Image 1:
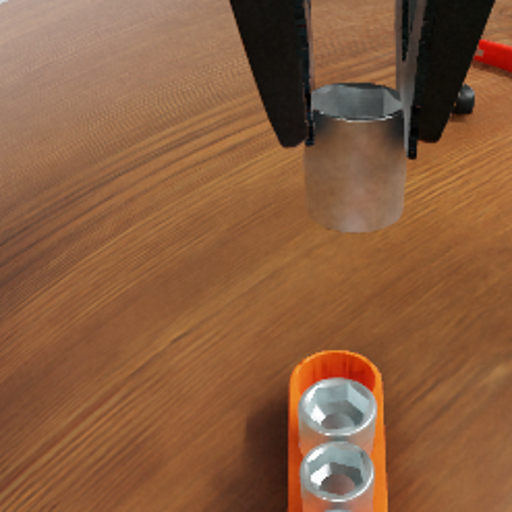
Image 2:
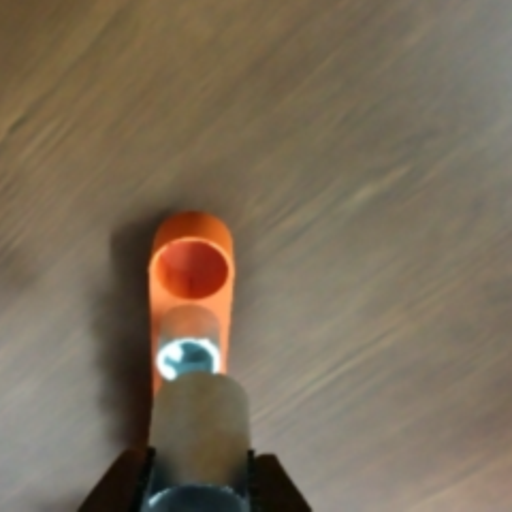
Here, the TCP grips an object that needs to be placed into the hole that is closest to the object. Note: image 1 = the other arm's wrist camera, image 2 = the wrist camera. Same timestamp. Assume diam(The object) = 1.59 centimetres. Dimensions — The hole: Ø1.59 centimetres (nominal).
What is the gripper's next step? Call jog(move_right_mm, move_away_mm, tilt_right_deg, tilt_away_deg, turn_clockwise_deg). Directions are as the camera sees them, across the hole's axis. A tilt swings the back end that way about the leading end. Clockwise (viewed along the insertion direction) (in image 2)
jog(-3.0, 2.4, 0, 0, 0)
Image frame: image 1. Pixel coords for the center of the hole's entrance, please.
(335, 379)
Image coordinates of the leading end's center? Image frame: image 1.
(354, 208)
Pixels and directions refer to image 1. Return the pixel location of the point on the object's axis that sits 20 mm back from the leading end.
(357, 102)
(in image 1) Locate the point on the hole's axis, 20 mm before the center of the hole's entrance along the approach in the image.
(335, 305)
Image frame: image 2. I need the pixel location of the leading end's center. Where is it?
(201, 402)
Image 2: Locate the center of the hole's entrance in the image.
(191, 271)
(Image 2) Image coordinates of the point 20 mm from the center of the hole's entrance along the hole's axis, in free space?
(187, 332)
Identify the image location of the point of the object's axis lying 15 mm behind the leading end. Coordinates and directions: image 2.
(199, 482)
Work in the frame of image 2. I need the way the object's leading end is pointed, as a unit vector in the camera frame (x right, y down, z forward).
[-0.01, -0.51, 0.86]
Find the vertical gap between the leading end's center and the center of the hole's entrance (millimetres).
40 mm
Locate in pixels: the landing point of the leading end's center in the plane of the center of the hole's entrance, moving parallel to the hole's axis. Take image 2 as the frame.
(205, 262)
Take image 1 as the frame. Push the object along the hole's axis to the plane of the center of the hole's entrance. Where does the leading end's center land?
(350, 370)
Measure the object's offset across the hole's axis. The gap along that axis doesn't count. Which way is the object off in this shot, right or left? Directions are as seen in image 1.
It's off to the right.
